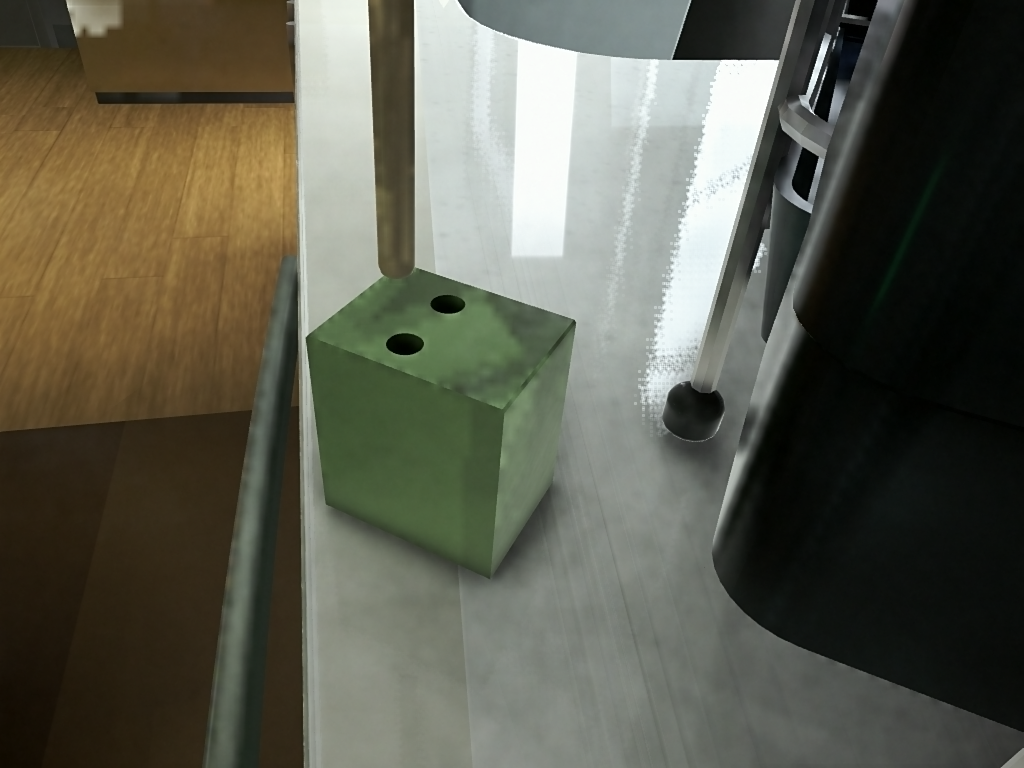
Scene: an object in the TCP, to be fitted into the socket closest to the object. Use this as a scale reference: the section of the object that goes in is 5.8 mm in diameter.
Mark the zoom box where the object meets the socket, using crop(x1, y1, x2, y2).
crop(220, 40, 540, 360)
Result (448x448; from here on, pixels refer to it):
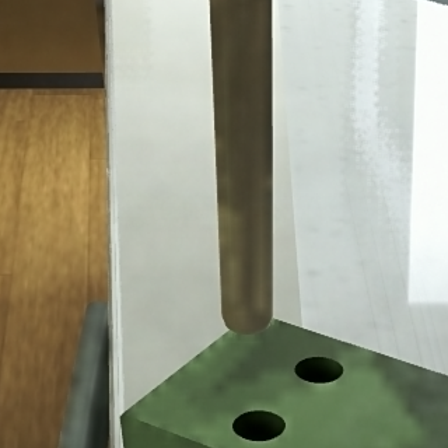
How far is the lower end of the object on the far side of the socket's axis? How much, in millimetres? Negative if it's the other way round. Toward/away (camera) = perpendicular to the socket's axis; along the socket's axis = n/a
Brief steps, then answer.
Lower end at (247, 326), socket at (259, 425)
Gap along the axis ≈ 16.8 mm
Pushed straight in, it lands at (250, 443)
Its miss has a component of 17.9 px nearer to the camera
Scale that way ≈ 4.76 px/mm
Offset = 17.9 / 4.76 = 3.8 mm
Answer: -3.8
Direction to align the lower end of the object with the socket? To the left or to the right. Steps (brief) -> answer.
Lower end at (247, 326), socket at (259, 425)
Gap along the axis ≈ 16.8 mm
Pushed straight in, it lands at (250, 443)
Its miss has a component of 8.6 px to the left
Scale that way ≈ 8.05 px/mm
Offset = 8.6 / 8.05 = 1.1 mm
Answer: right
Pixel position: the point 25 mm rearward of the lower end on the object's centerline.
(244, 109)
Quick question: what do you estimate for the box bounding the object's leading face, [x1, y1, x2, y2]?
[222, 313, 272, 339]
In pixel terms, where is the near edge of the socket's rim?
(259, 441)
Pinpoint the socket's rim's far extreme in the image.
(258, 410)
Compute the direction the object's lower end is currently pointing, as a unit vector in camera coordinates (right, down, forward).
[-0.08, 0.77, 0.63]
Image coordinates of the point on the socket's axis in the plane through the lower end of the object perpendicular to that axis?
(256, 309)
